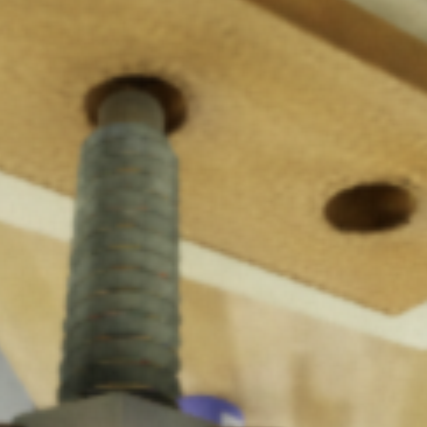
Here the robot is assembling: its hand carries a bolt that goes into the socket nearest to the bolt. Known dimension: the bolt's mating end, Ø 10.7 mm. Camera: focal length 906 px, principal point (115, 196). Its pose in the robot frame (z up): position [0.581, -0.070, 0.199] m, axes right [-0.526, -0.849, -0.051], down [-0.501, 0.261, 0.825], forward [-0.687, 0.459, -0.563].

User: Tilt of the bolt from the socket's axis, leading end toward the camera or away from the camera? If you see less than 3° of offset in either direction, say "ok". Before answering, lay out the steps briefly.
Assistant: Leading end at (131, 111)
30 mm back along its center line: (121, 335)
If it were straight, that would be at (118, 353)
The difference has a component of 16.1 px toward the camera
At about 4.54 px/mm, that's 16.1 / 4.54 = 3.5 mm
Its tail end leans asin(3.5 / 30) = 7° that way, so its leading end points away from the camera
Answer: Away
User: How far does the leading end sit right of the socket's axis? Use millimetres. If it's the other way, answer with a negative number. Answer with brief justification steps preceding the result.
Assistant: Leading end at (131, 111), socket at (136, 111)
Gap along the axis ≈ 1.5 mm
Pushed straight in, it lands at (131, 101)
Its miss has a component of 5.3 px left
Scale that way ≈ 8.61 px/mm
Offset = 5.3 / 8.61 = 0.6 mm
Answer: -0.6
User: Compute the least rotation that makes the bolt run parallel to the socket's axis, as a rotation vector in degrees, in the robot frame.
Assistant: [-4, -5, 0]
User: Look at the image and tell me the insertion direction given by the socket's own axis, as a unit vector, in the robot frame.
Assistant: [0.00, 0.00, -1.00]
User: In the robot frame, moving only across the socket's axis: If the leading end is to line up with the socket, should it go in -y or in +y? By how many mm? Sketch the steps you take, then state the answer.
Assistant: Move right ≈ 0.6 mm, along [-0.54, -0.84, 0.00]
Move away from the camera ≈ 1.8 mm, along [-0.84, 0.54, 0.00]
y: 0.6 × -0.84 + 1.8 × 0.54 = 0.5 mm
Answer: +y, 0.5 mm
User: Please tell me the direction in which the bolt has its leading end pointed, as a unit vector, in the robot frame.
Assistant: [-0.10, 0.07, -0.99]
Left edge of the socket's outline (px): (84, 109)
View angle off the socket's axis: 50°
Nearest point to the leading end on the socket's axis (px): (135, 121)
